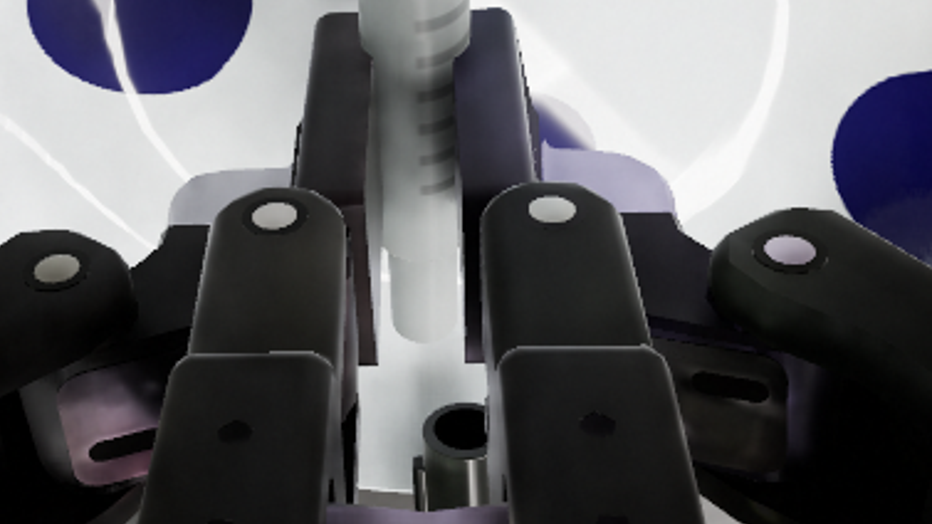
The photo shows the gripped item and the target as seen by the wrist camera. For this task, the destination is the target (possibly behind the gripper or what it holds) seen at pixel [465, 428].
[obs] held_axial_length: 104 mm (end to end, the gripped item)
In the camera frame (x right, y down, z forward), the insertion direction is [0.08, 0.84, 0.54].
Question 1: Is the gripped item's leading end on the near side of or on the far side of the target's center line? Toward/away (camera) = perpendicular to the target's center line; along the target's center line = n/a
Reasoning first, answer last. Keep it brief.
Leading end at (424, 317), target at (465, 428)
Gap along the axis ≈ 21.0 mm
Pushed straight in, it lands at (429, 439)
Its miss has a component of 10.4 px to the near side
Scale that way ≈ 4.72 px/mm
Offset = 10.4 / 4.72 = 2.2 mm
=> Near side
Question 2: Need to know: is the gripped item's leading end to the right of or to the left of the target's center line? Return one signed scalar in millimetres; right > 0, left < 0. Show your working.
Leading end at (424, 317), target at (465, 428)
Gap along the axis ≈ 21.0 mm
Pushed straight in, it lands at (429, 439)
Its miss has a component of 37.0 px left
Scale that way ≈ 7.23 px/mm
Offset = 37.0 / 7.23 = 5.1 mm
=> -5.1
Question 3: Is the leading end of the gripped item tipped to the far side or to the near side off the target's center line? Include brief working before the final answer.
If it were straight, the gripped item would be seen about 54° from end-on
It's seen about 38° from end-on
Its rear end leans 54 - 38 = 16° to the near side, so its leading end points to the far side
=> Far side
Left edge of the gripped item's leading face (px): (391, 317)
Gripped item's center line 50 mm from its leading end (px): (414, 26)
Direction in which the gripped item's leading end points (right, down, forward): [0.08, 0.65, 0.75]
